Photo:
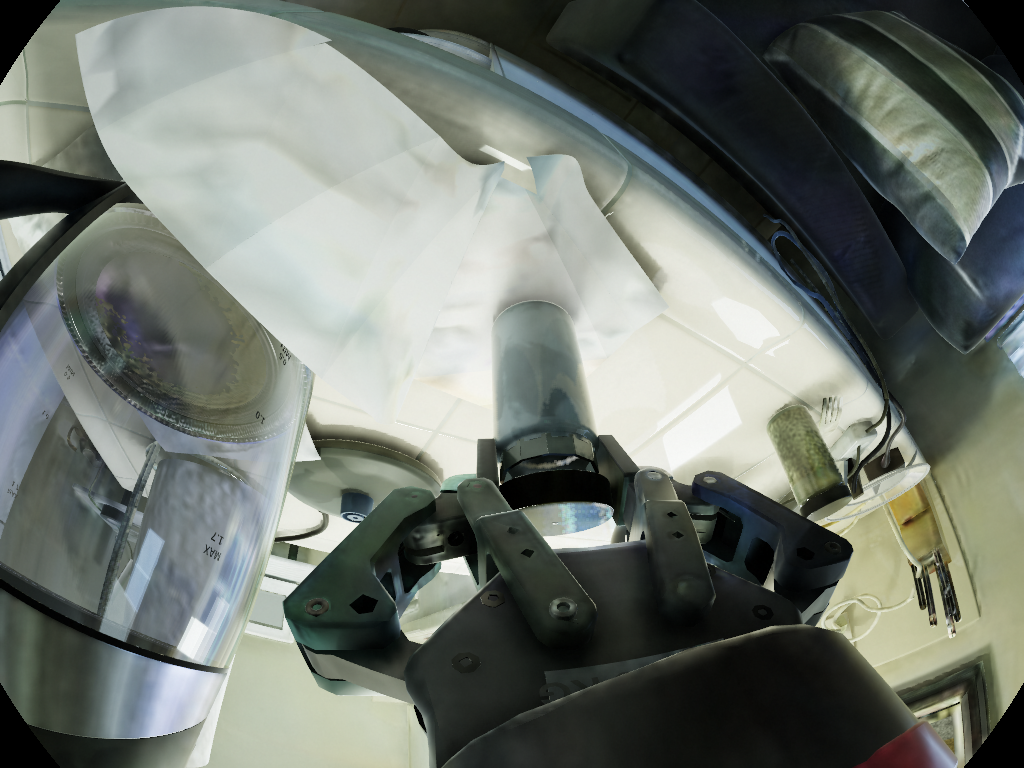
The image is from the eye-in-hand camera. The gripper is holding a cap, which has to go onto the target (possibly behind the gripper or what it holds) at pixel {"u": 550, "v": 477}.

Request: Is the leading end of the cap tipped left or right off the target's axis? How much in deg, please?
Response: 0.5° right
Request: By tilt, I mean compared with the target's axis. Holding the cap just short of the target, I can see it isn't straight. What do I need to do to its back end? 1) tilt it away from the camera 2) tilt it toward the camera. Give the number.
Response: 2
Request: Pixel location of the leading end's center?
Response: (551, 491)
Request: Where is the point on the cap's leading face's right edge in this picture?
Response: (609, 485)
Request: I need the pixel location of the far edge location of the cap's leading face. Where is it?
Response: (553, 508)
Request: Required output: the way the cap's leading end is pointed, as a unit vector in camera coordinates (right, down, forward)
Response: [-0.05, -0.82, 0.57]
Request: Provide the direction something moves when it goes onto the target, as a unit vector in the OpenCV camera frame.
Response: [-0.05, -0.76, 0.65]
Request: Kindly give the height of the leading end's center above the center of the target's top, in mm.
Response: 6
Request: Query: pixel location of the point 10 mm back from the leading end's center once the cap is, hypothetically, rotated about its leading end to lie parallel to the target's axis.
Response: (554, 516)
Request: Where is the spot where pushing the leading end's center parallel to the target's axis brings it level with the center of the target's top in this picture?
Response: (550, 477)
